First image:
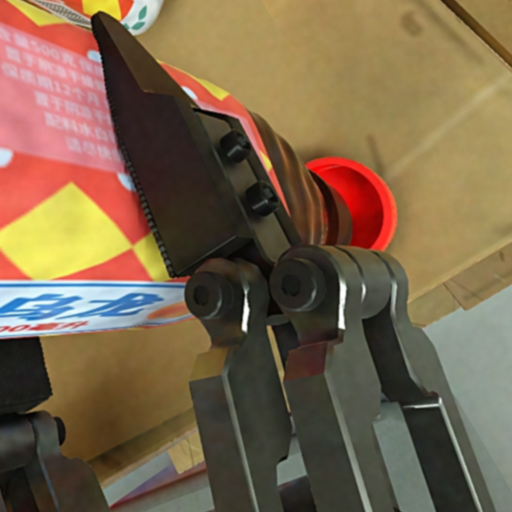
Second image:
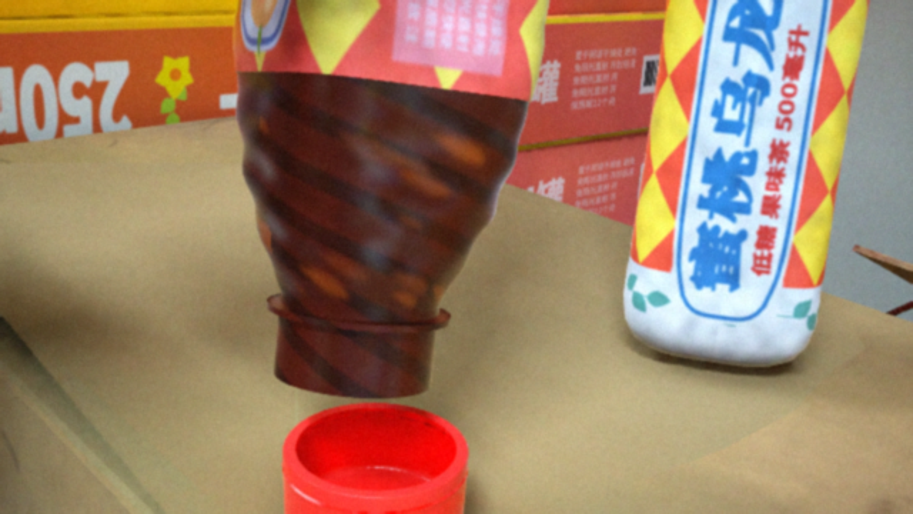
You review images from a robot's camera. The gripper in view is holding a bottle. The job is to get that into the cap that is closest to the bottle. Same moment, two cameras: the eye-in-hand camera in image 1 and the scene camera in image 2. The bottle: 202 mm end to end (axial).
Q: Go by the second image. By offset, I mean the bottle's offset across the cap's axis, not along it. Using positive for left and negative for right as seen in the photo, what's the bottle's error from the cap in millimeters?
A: +6 mm
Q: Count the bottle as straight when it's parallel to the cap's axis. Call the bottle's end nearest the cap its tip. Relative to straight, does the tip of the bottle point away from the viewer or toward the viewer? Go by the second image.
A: toward
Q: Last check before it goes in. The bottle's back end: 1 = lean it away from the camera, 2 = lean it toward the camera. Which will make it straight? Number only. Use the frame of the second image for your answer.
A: 2
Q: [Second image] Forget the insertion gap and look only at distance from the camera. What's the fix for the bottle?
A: Move it toward the camera.
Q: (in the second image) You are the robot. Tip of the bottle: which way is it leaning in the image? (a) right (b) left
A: b
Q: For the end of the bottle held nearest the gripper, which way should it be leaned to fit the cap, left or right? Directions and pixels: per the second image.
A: left
